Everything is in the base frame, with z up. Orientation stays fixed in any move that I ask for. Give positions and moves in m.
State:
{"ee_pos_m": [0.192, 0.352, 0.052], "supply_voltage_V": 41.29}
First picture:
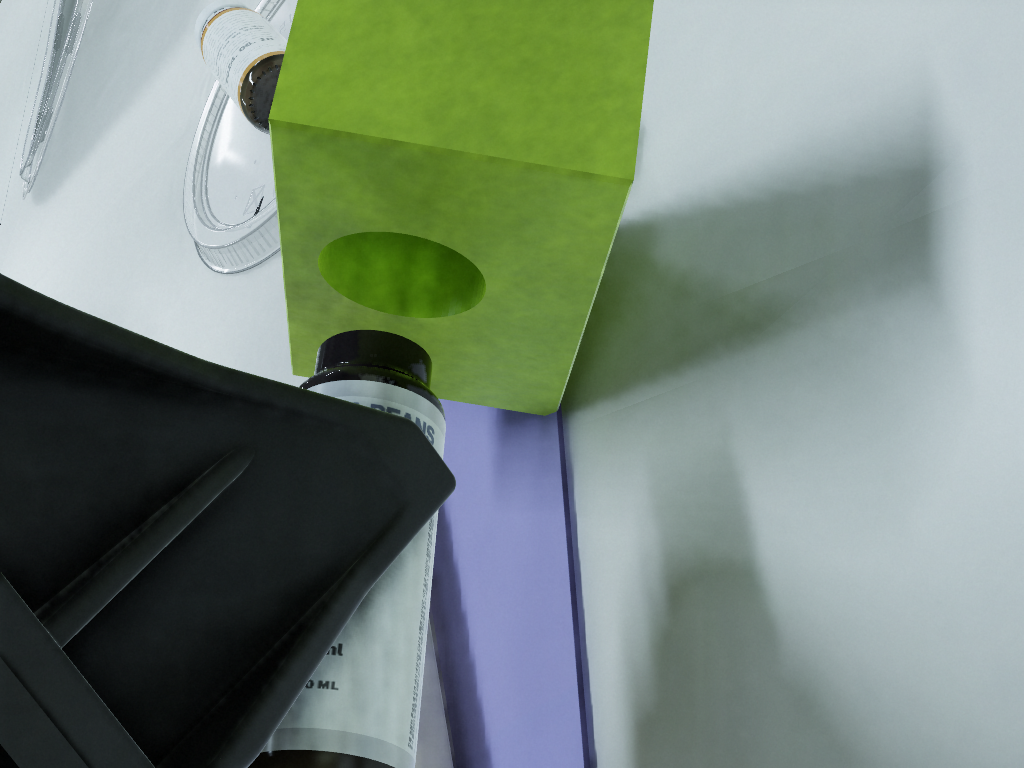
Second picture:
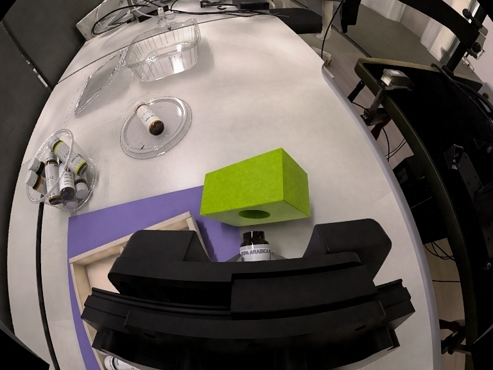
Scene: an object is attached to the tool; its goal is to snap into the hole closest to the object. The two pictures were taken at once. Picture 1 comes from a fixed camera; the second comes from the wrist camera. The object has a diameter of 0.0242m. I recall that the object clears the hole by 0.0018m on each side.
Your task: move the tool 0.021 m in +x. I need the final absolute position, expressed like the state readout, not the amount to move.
[0.213, 0.352, 0.052]
